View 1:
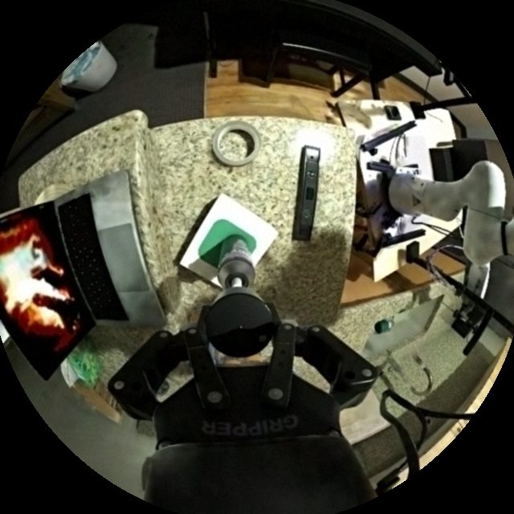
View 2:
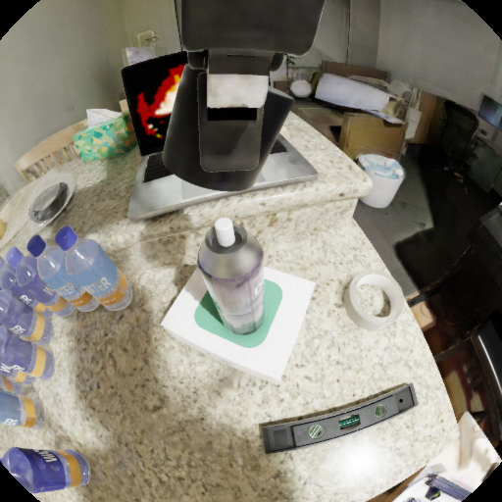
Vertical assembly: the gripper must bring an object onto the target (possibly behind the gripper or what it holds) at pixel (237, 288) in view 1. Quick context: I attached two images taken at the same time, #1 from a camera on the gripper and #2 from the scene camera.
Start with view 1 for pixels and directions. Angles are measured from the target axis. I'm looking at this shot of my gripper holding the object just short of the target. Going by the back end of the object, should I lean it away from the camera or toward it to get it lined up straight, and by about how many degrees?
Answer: Away from the camera, 25°

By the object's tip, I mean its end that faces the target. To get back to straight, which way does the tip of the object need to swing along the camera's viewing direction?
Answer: Toward the camera

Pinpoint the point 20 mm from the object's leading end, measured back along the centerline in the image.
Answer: (239, 317)

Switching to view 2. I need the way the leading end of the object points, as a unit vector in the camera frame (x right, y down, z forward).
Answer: [-0.36, 0.65, 0.67]

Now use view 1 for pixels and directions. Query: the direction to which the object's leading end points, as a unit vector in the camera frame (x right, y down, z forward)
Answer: [-0.11, 0.06, 0.99]

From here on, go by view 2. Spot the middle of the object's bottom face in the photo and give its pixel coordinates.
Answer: (211, 163)

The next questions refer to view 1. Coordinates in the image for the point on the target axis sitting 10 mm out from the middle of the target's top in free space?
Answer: (237, 293)

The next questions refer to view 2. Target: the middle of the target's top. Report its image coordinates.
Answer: (223, 222)

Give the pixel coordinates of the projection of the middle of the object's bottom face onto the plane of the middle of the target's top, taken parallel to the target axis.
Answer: (222, 223)

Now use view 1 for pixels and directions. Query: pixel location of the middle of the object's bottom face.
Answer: (238, 312)

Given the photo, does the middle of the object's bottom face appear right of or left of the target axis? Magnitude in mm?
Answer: 0.5 mm right

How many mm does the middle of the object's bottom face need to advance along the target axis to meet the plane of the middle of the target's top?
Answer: 44.4 mm

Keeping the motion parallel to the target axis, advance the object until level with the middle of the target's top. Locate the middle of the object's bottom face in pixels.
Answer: (237, 288)

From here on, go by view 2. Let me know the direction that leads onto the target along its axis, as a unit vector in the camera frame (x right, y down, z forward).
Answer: [0.06, 0.62, 0.78]
